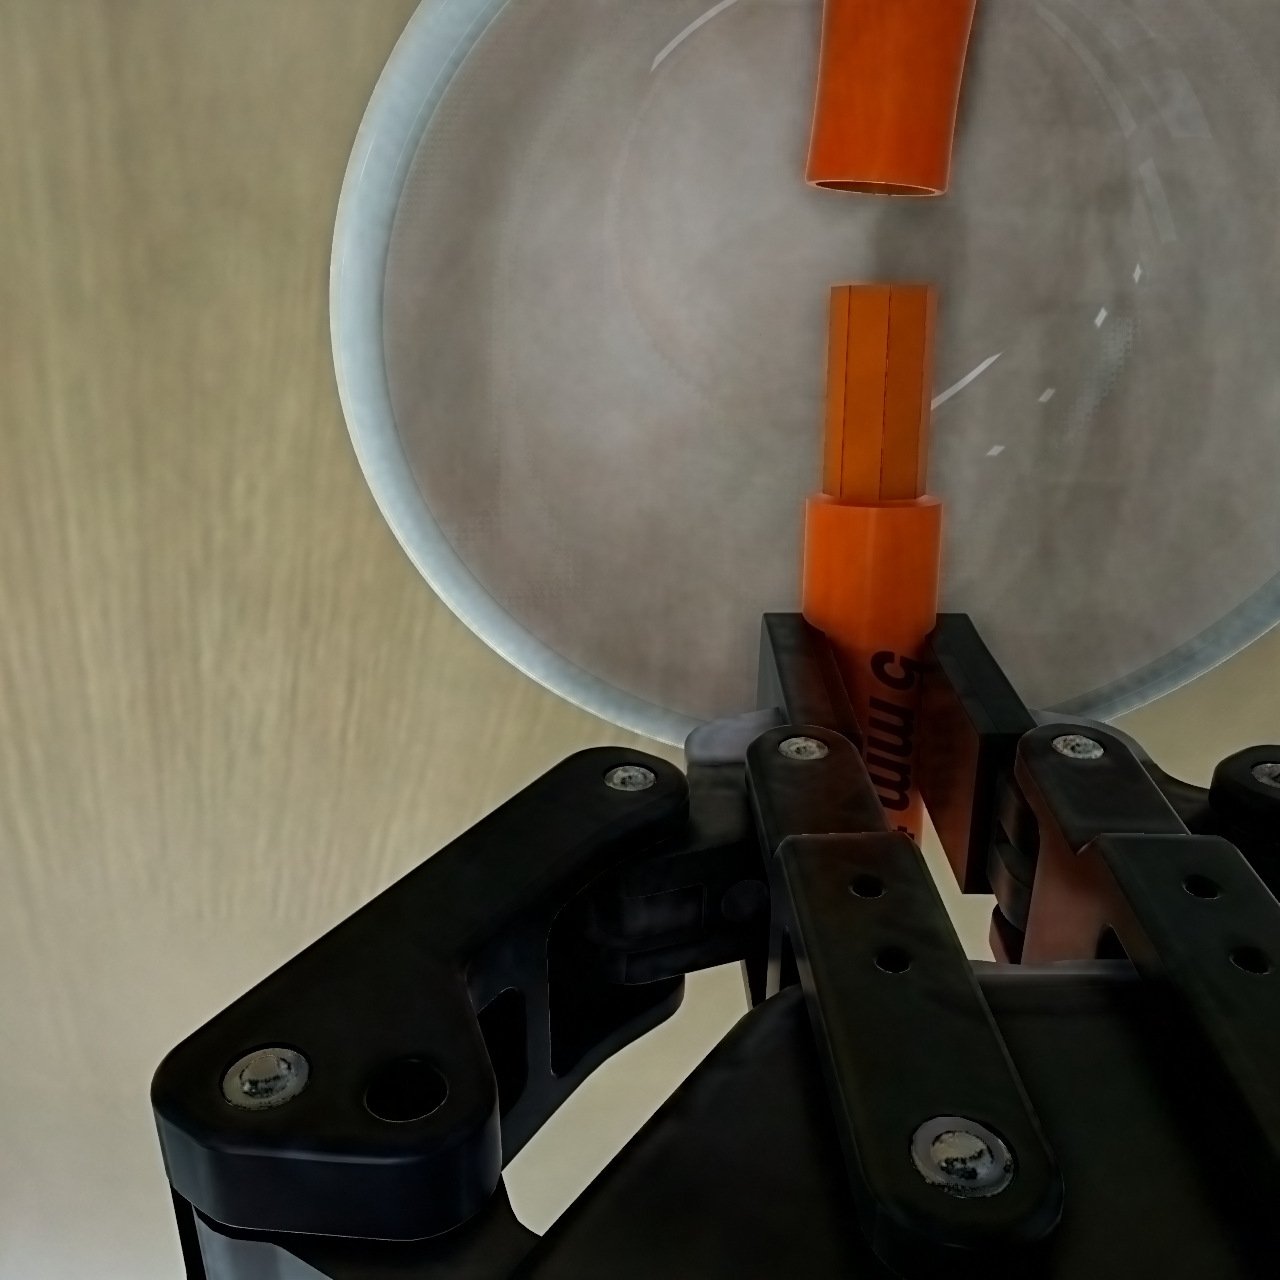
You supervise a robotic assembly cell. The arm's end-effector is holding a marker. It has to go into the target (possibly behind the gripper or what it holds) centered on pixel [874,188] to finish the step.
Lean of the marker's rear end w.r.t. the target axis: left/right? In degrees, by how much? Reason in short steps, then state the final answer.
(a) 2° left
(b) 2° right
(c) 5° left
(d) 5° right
Leading end at (884, 286)
50 mm back along its center line: (865, 665)
If it were straight, that would be at (834, 660)
The difference has a component of 31.4 px right
At about 7.35 px/mm, that's 31.4 / 7.35 = 4.3 mm
Its rear end leans asin(4.3 / 50) = 5° that way, so its leading end points left
So: d
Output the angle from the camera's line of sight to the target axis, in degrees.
85°
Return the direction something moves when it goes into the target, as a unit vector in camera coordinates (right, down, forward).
[0.08, -0.96, -0.28]
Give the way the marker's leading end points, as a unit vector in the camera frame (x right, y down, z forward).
[0.00, -0.97, -0.24]
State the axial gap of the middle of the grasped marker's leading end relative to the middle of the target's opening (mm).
11.7 mm
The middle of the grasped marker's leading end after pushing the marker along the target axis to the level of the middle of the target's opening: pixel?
(897, 189)
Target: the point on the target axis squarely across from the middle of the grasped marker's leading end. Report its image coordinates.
(862, 285)
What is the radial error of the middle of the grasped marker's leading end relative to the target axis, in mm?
2.8 mm
